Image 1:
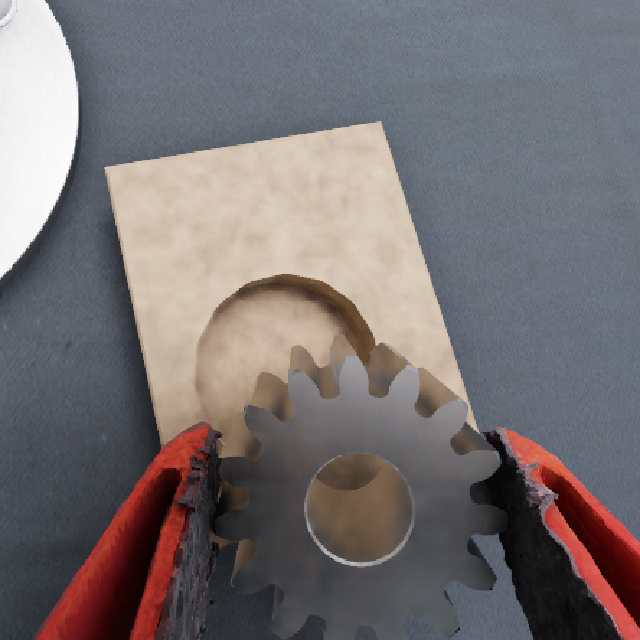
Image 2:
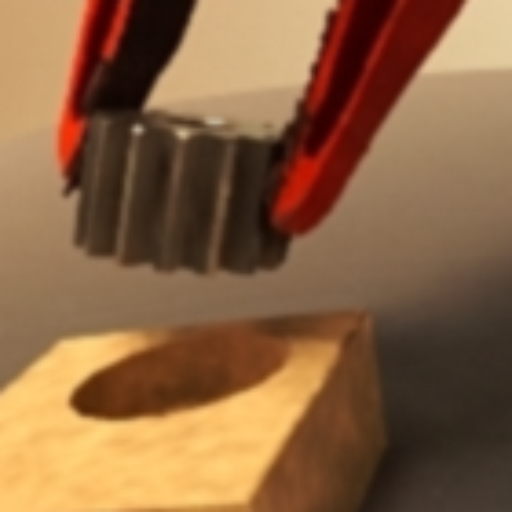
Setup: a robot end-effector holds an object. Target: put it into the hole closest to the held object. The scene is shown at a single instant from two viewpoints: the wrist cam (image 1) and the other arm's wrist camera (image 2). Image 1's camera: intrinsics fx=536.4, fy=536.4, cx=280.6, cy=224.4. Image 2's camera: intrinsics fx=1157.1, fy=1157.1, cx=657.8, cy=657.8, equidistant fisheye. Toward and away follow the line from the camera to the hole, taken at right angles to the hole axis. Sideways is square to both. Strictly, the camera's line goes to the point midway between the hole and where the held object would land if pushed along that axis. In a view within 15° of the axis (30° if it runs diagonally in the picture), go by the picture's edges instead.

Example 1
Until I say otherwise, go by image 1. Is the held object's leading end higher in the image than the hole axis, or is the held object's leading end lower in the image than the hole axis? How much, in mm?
lower, 14.4 mm
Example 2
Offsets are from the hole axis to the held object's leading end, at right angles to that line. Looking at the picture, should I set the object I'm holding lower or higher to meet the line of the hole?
higher
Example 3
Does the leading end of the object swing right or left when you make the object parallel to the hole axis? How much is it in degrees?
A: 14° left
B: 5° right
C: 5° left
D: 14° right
A
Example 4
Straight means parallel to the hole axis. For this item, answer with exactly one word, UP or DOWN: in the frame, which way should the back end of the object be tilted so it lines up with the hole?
UP
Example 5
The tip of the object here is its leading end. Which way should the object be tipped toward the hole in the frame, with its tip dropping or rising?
dropping
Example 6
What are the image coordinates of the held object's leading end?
[344, 448]
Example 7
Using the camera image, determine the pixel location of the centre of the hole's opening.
[290, 368]
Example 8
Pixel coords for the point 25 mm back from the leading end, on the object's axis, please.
[359, 507]
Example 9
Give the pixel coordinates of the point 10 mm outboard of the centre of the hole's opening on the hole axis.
[300, 369]
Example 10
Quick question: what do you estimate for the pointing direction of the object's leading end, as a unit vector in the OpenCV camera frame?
[0.03, 0.08, 1.00]
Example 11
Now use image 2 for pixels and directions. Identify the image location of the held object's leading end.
[179, 250]
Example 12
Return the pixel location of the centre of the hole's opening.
[179, 373]
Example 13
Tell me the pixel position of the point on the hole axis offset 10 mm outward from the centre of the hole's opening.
[169, 323]
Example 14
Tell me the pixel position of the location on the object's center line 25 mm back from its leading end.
[199, 124]
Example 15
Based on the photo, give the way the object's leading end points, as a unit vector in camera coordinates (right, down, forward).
[-0.26, 0.85, 0.46]
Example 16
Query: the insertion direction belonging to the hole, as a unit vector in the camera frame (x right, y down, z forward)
[0.02, 0.82, 0.57]
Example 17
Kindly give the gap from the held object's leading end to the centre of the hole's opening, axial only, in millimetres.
20.2 mm
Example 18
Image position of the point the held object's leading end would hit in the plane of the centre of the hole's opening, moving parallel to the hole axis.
[196, 346]
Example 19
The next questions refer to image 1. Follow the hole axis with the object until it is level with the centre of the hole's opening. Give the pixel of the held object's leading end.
[315, 435]
